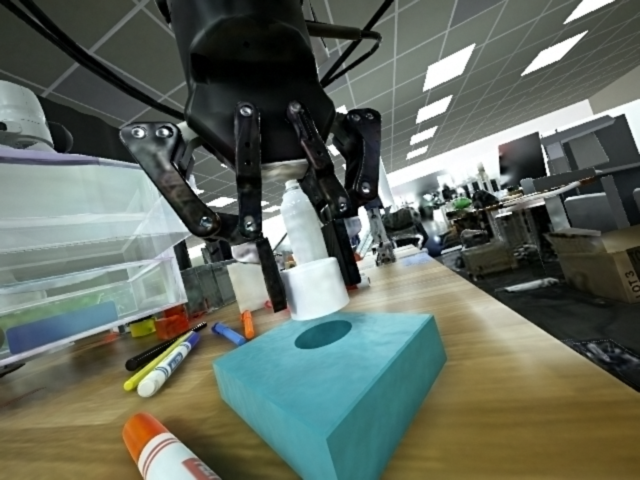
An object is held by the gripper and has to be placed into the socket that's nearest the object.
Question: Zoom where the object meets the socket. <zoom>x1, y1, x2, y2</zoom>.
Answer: <zoom>270, 200, 440, 370</zoom>
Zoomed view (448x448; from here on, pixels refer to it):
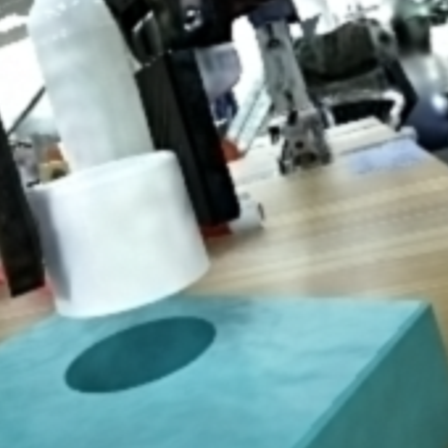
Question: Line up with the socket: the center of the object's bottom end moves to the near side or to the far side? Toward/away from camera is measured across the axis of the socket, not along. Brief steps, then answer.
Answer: Lower end at (133, 284), socket at (140, 350)
Gap along the axis ≈ 17.4 mm
Pushed straight in, it lands at (156, 362)
Its miss has a component of 16.5 px to the near side
Scale that way ≈ 1.7 px/mm
Offset = 16.5 / 1.7 = 9.7 mm
Answer: Far side
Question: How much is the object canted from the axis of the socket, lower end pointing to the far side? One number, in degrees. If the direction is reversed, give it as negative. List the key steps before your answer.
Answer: If it were straight, the object would be seen about 76° from end-on
It's seen about 76° from end-on
Its back end leans 76 - 76 = 0°
Answer: 0
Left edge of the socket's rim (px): (64, 376)
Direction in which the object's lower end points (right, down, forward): [0.28, 0.96, -0.05]
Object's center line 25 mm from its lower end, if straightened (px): (101, 174)
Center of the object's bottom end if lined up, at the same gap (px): (118, 278)
